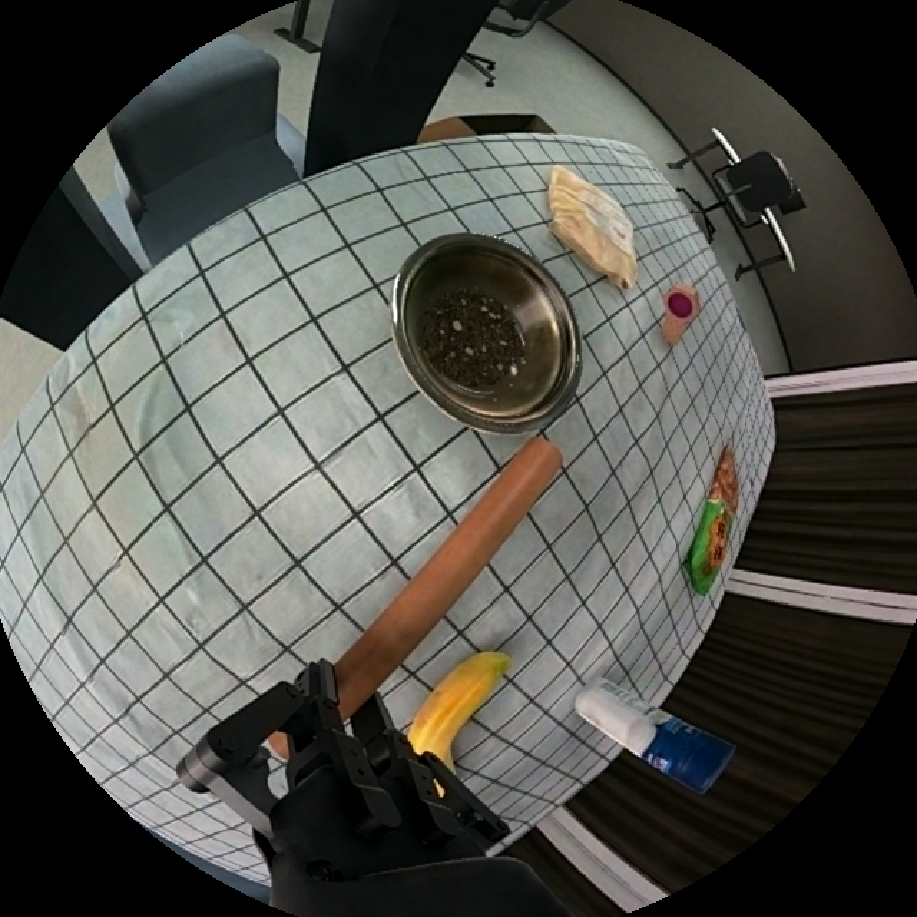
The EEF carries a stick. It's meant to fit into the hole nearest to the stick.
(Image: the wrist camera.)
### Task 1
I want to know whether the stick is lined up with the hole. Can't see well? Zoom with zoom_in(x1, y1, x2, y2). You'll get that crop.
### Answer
zoom_in(410, 210, 830, 630)
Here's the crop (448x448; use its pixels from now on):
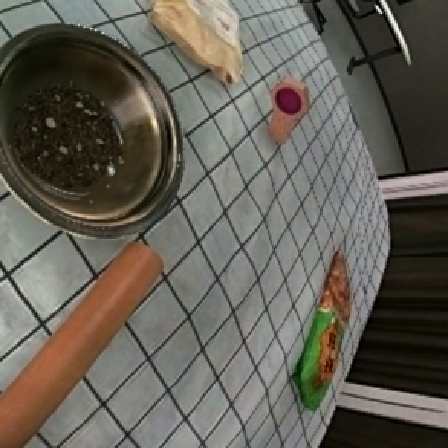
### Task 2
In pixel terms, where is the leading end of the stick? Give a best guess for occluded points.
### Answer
(144, 257)
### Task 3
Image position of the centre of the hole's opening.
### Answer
(288, 101)
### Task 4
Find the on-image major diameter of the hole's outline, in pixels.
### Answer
28 px
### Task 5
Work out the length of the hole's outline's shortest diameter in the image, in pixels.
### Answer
22 px
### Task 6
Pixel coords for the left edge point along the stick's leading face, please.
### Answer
(126, 244)
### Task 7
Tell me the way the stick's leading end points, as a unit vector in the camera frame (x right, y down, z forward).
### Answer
[0.63, -0.70, 0.33]
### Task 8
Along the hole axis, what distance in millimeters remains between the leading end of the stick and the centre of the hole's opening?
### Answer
Can't tell exactly at this size: about 250 to 291 mm. A closer look would settle it.
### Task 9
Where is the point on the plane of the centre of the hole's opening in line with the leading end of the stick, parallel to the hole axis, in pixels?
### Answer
(281, 97)
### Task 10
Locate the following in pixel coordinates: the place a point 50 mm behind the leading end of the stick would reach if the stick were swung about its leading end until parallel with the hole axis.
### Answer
(86, 318)
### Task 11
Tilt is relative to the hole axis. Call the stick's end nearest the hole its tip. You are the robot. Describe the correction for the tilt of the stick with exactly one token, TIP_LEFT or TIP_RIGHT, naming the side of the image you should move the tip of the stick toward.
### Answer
TIP_RIGHT
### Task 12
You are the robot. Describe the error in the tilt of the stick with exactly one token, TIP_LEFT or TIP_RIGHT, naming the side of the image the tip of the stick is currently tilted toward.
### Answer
TIP_LEFT
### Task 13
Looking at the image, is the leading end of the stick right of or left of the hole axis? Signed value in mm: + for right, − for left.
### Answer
-7
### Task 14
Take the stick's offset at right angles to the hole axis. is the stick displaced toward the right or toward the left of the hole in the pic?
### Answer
toward the left
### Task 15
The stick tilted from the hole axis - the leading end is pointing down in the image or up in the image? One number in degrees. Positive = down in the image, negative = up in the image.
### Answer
-1.1
